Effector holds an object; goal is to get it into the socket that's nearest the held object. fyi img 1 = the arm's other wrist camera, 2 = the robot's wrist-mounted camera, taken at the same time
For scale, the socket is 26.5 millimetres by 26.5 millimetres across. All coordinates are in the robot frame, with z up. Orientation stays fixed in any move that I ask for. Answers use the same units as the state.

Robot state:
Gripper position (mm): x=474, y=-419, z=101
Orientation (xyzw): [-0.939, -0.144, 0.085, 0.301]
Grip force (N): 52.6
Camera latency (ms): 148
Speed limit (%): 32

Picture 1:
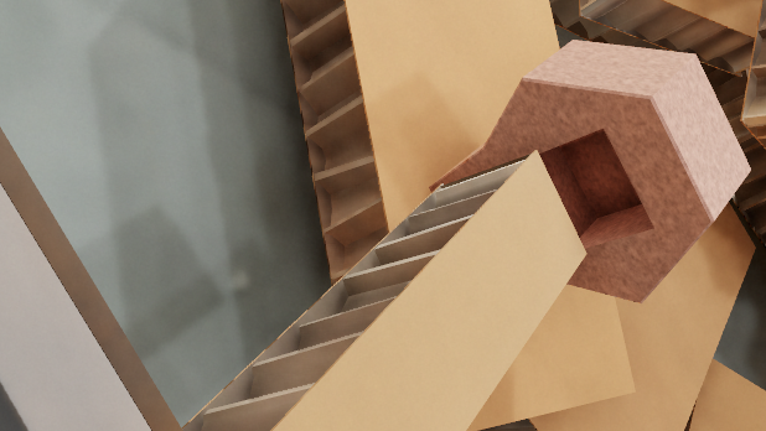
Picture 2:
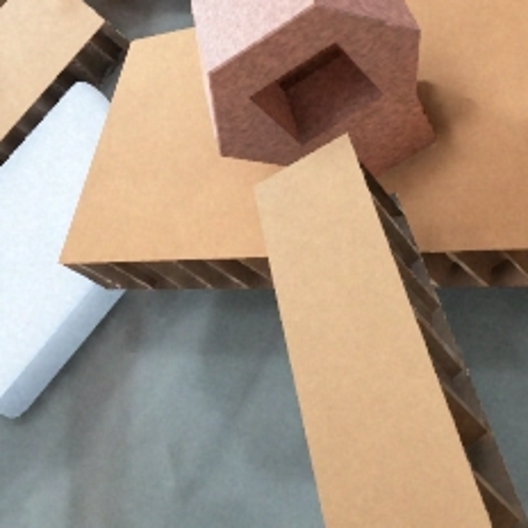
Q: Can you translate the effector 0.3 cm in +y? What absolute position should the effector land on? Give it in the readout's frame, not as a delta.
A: x=474, y=-416, z=101
